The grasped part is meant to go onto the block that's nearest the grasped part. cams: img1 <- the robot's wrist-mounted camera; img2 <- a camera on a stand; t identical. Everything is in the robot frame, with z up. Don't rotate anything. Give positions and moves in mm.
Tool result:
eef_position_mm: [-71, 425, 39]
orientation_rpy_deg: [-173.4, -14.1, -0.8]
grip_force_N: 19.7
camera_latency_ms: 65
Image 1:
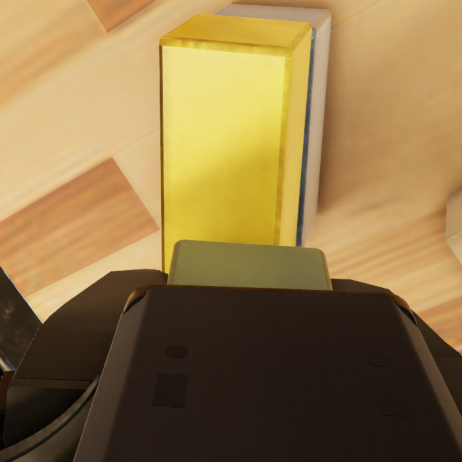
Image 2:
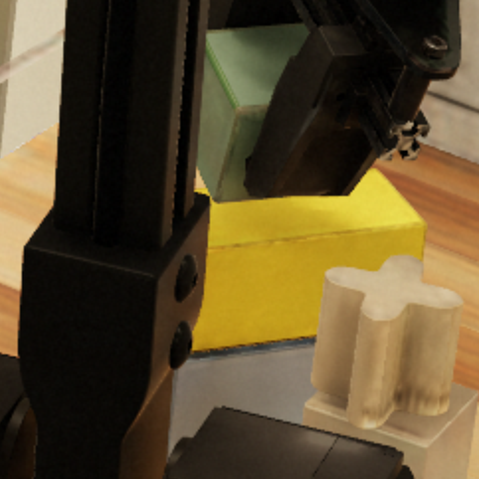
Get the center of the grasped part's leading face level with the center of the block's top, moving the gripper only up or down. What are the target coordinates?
[-71, 425, 18]
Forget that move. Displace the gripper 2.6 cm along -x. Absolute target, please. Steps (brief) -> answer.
Now at [-71, 425, 39]
Move by [-26, 0, 0]
x: -71 - 26 = -97
y: 425 + 0 = 425
z: 39 + 0 = 39
So: [-97, 425, 39]
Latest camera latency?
65 ms
